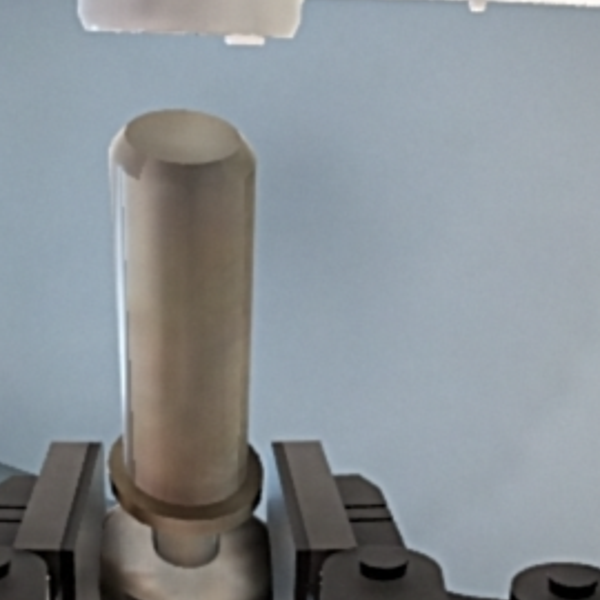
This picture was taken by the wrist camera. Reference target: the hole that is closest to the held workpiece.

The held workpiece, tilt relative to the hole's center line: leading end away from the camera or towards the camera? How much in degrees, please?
Towards, 29°

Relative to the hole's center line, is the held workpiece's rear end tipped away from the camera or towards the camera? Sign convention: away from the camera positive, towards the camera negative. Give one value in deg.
29

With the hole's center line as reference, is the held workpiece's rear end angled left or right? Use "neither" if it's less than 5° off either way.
neither
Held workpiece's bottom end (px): x=182, y=133
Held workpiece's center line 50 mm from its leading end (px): x=172, y=482
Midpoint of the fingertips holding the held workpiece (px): x=186, y=528
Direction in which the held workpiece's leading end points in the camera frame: [0.00, -0.77, -0.63]
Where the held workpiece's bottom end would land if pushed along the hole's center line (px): x=186, y=33
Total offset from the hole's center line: 0.5 mm
